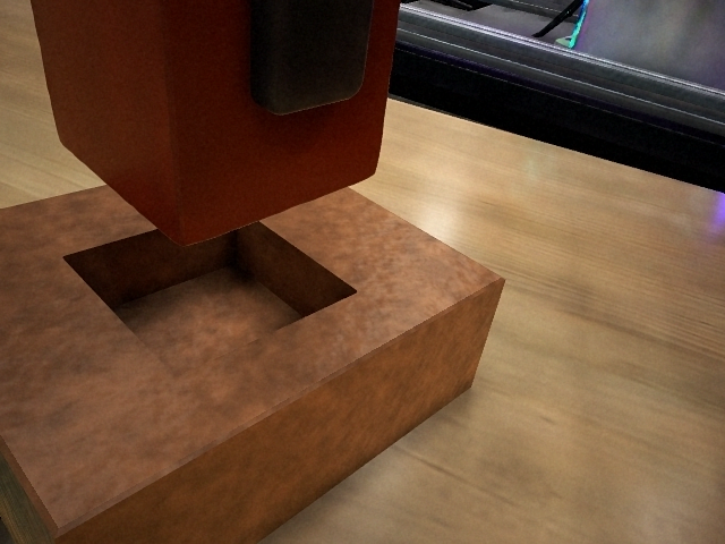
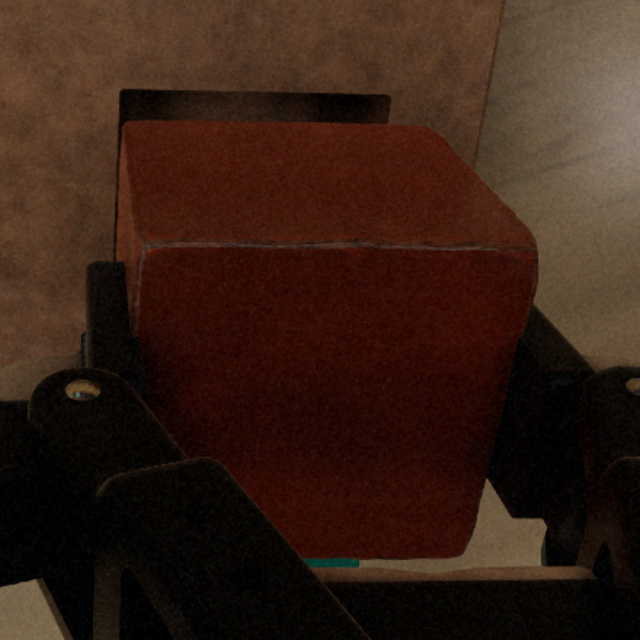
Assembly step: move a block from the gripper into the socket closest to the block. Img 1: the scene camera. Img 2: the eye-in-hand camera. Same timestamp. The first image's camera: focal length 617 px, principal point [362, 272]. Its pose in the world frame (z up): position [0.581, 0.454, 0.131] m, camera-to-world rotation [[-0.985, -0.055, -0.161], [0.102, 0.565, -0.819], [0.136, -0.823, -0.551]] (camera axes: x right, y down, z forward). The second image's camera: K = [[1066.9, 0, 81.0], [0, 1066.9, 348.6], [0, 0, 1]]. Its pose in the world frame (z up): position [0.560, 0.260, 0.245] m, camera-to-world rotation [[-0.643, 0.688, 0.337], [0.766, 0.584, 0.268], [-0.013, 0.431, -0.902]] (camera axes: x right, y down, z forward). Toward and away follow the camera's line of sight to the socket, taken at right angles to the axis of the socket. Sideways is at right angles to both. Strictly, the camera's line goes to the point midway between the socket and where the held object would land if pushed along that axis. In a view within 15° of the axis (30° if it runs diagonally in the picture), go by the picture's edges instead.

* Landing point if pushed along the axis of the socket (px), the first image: [218, 269]
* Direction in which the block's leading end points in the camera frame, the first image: [-0.11, 0.79, 0.60]
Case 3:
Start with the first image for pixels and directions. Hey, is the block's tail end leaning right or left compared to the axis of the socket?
Left
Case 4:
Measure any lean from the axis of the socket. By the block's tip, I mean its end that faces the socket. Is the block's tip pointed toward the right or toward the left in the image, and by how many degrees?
Toward the right, 2°
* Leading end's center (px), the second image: [260, 260]
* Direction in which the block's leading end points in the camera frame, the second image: [-0.01, -0.49, 0.87]
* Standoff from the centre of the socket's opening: 29.4 mm
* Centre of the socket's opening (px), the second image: [243, 220]
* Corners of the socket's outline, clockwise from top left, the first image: [61, 256], [237, 205], [358, 291], [175, 378]
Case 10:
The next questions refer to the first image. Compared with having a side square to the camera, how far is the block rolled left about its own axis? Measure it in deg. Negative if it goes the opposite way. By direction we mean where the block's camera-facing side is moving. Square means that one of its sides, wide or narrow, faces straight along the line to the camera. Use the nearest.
-33
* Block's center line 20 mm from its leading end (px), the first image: [216, 72]
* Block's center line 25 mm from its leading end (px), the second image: [285, 328]
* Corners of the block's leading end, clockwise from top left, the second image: [120, 117], [430, 122], [382, 385], [110, 382]
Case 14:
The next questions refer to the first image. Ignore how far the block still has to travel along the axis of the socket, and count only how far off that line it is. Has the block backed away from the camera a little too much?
Yes
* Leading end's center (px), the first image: [219, 160]
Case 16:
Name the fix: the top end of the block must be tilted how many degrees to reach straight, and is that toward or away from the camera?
3 degrees away from the camera
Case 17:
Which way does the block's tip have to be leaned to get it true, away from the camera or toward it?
Toward
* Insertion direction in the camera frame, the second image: [0.01, -0.43, 0.90]
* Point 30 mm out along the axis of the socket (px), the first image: [212, 162]
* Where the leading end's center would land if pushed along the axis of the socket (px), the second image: [239, 208]
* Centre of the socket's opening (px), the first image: [212, 274]
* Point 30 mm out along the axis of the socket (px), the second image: [265, 275]
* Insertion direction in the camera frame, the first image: [-0.14, 0.82, 0.55]
